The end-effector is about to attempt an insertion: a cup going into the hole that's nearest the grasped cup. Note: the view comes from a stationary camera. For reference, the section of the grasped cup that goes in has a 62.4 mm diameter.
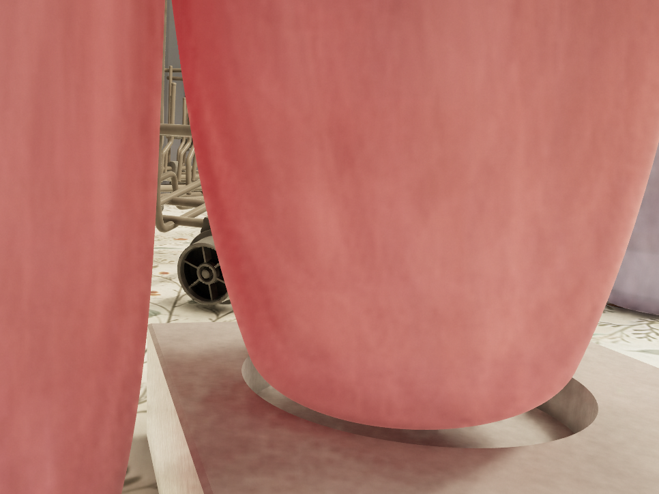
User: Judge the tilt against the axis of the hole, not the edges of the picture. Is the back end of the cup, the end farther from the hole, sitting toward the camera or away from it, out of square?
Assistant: Toward the camera
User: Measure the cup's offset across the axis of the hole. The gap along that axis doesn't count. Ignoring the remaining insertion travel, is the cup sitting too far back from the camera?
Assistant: No.
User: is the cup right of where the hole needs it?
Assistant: no
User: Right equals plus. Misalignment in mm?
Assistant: -1.5 mm
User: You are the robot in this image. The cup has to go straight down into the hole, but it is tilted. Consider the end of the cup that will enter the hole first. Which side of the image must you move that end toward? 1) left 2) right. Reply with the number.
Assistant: 1
